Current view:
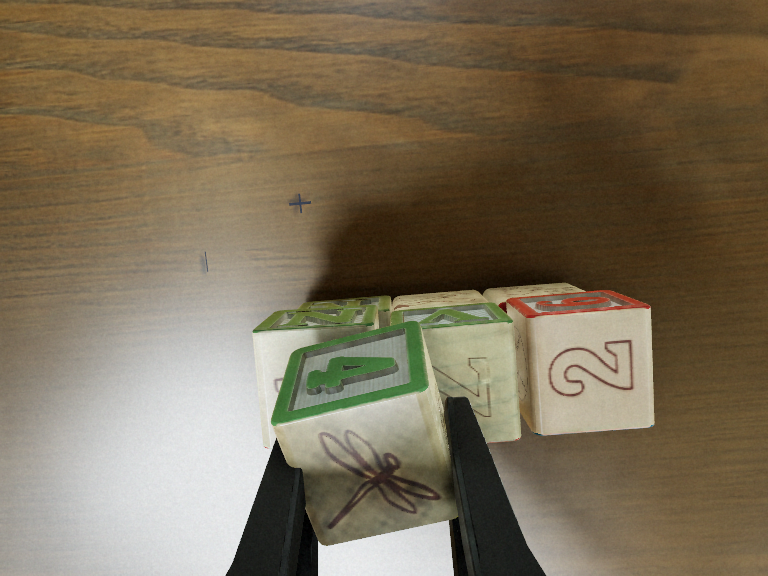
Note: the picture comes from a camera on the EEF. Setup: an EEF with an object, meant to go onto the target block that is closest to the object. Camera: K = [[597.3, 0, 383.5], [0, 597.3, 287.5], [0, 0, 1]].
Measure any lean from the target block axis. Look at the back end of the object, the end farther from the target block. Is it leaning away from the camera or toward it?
Away
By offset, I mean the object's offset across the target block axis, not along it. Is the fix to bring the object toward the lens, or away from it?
Away from the lens, 5 mm.
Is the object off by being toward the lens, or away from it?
Toward the lens, 5 mm.
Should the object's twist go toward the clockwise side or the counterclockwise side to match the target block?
clockwise
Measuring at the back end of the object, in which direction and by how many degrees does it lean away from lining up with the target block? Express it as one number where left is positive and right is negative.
-5.3°
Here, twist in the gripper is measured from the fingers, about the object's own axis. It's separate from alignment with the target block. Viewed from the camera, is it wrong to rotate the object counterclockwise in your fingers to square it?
Yes
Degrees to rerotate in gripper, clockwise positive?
+12.0°
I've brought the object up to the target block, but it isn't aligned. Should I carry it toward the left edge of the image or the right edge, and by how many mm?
The left edge, 13 mm
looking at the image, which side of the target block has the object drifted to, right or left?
right
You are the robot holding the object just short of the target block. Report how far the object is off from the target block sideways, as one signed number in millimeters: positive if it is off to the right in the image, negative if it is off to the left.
+13 mm
